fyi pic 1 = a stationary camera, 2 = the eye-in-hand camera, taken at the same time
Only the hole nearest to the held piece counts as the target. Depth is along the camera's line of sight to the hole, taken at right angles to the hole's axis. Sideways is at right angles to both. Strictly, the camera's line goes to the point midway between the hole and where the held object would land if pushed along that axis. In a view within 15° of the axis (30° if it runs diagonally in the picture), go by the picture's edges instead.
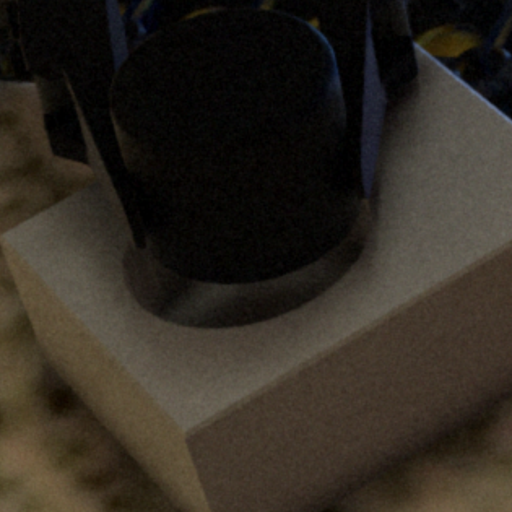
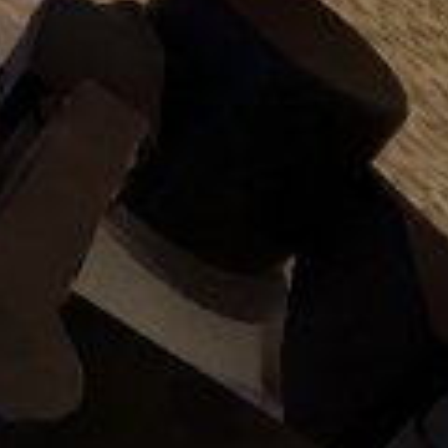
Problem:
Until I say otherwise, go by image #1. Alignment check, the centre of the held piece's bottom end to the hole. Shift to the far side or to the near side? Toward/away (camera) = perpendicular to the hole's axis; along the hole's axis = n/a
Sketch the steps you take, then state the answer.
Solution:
Image #1: bottom at (252, 209), hole at (246, 240)
Image #2: bottom at (179, 182), hole at (173, 209)
Let g be the gap along the axis, d the offset away from image #1's camera, and s the offset to the right in image #1
s ≈ 2.2 mm
In image #1 it looks 3.7 mm out along the axis: 0.78 g + 0.62 d = 3.7
In image #2 it looks 2.8 mm out along the axis: 0.92 g - 0.36 d - 0.13 s = 2.8
Solving: g = 3.8 mm, d = 1.2 mm
Final answer: near side
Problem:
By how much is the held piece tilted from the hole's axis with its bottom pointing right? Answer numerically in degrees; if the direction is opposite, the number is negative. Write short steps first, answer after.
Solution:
Bottom at (252, 209)
20 mm back along its center line: (225, 96)
If it were straight, that would be at (216, 98)
The difference has a component of 9.2 px right
At about 7.44 px/mm, that's 9.2 / 7.44 = 1.2 mm
Its top leans asin(1.2 / 20) = 3° that way, so its bottom points left
Final answer: -3
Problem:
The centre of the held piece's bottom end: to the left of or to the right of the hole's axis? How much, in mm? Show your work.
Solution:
Bottom at (252, 209), hole at (246, 240)
Gap along the axis ≈ 3.8 mm
Pushed straight in, it lands at (259, 230)
Its miss has a component of 15.7 px right
Scale that way ≈ 7.2 px/mm
Offset = 15.7 / 7.2 = 2.2 mm
Final answer: right, 2.2 mm
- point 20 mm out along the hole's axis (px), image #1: (209, 130)
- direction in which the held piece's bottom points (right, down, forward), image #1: [0.17, 0.74, 0.65]
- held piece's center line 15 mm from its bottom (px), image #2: (255, 85)
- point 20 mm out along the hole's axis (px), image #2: (282, 89)
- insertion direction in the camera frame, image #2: [-0.61, 0.70, 0.36]
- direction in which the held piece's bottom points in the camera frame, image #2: [-0.56, 0.74, 0.37]
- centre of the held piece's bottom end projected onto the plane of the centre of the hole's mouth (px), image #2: (159, 205)
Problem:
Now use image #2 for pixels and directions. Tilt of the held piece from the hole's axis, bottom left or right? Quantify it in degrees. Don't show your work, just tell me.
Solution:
right, 4°
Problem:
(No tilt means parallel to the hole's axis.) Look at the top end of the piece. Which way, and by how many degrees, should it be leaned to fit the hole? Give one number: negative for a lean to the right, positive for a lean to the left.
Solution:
-4°
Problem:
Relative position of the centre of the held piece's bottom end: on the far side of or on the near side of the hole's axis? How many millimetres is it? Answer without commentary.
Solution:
near side, 1.9 mm
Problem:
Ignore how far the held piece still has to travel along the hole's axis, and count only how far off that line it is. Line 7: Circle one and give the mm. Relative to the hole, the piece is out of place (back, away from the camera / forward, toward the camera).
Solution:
Forward, toward the camera, 1.9 mm
